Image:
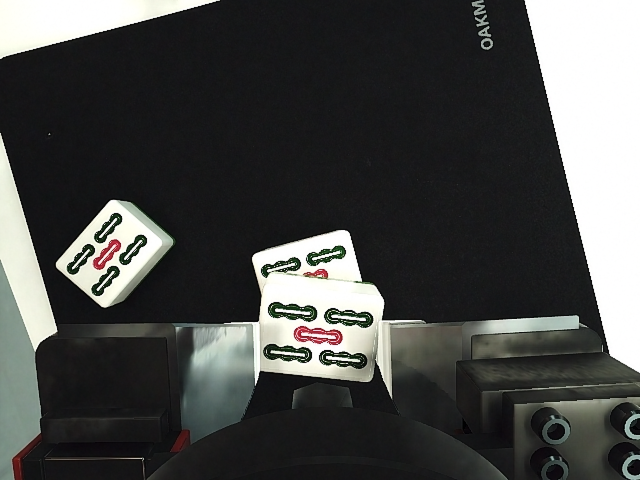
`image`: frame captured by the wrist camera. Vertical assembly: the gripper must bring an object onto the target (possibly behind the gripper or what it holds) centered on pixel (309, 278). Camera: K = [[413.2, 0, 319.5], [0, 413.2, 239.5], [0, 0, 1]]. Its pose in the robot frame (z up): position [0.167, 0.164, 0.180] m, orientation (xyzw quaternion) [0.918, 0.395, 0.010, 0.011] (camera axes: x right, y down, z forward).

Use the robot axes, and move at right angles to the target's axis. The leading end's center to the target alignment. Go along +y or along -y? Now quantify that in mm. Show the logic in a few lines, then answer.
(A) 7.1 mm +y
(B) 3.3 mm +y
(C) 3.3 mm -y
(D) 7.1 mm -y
Move right ≈ -3.6 mm, along [0.69, 0.73, 0.00]
Move toward the bottom of the picture ≈ -14.1 mm, along [0.73, -0.69, 0.00]
y: -3.6 × 0.73 + -14.1 × -0.69 = 7.1 mm
=> A

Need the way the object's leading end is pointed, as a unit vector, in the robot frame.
[-0.10, 0.08, -0.99]

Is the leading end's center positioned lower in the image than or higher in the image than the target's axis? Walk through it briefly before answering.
Leading end at (317, 315), target at (309, 278)
Gap along the axis ≈ 9.3 mm
Pushed straight on, it lands at (317, 310)
Its miss has a component of 32.4 px toward the bottom of the picture
Scale that way ≈ 2.31 px/mm
Offset = 32.4 / 2.31 = 14.0 mm
=> Lower

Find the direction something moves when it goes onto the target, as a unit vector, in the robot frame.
[0.00, 0.00, -1.00]

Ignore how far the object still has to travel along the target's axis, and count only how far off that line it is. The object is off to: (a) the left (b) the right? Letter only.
b

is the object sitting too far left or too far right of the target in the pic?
too far right

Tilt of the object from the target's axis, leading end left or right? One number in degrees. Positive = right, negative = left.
-1

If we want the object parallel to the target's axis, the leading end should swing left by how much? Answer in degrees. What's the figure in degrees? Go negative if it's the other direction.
-1

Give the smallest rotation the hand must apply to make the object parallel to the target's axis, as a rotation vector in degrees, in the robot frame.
[-4, -6, 0]

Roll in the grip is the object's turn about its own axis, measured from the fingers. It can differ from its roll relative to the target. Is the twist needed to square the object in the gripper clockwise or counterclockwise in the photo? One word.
counterclockwise

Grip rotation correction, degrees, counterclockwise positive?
+7°

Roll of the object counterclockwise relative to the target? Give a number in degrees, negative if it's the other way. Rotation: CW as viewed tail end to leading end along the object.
-20

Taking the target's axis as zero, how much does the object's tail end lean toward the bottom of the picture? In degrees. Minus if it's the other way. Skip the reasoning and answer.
7

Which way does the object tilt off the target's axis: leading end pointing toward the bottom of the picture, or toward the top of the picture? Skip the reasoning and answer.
Up
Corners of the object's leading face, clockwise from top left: (268, 270), (376, 282), (365, 359), (260, 347)
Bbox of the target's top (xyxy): [251, 229, 367, 326]
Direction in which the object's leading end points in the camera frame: [-0.02, -0.15, 0.99]
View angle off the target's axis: 7°
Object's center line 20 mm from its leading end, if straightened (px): (318, 327)
